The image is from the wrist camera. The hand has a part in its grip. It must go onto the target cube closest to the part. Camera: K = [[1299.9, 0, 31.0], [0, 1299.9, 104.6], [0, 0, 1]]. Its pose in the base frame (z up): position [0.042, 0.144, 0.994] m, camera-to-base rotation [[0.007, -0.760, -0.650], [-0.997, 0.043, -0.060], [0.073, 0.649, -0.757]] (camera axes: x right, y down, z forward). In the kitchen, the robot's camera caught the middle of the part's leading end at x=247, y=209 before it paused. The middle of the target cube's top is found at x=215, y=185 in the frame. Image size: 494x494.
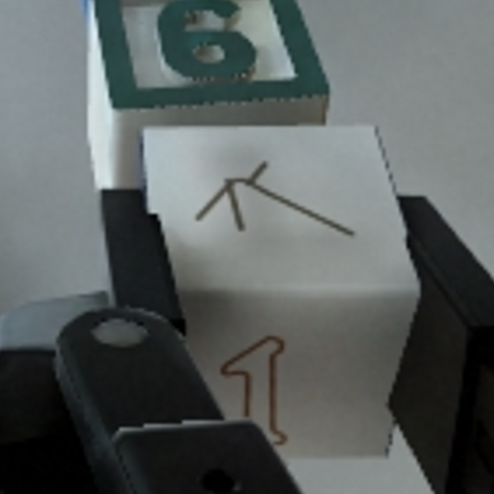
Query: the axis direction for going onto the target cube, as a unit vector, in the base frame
[0.00, 0.00, -1.00]
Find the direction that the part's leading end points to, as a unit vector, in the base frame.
[-0.06, -0.07, -1.00]
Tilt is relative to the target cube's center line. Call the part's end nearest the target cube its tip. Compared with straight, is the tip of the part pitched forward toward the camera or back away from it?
The tip is pitched back away from the camera.
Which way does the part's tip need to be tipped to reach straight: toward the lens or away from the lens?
Toward the lens, by 4°.
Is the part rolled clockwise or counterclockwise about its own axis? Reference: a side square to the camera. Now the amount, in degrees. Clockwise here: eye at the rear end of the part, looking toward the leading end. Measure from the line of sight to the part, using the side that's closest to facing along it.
Clockwise, 13°
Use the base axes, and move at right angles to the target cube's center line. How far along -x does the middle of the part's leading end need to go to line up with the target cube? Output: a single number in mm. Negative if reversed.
+1
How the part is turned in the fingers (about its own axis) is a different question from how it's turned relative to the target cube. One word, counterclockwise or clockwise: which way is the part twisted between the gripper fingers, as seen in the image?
counterclockwise
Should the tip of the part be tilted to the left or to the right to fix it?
The tip should be tilted to the left.
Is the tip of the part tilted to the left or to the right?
The tip is tilted to the right.
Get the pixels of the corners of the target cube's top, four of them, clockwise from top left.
x=110, y=110, x=334, y=94, x=309, y=251, x=108, y=266
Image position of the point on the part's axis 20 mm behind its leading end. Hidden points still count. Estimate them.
x=268, y=317
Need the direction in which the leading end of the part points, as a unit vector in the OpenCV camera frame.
[0.00, -0.61, 0.80]
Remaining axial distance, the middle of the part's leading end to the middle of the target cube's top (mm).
6 mm
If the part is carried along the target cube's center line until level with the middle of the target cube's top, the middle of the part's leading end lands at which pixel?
x=238, y=180
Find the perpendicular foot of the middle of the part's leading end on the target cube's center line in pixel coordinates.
x=223, y=214
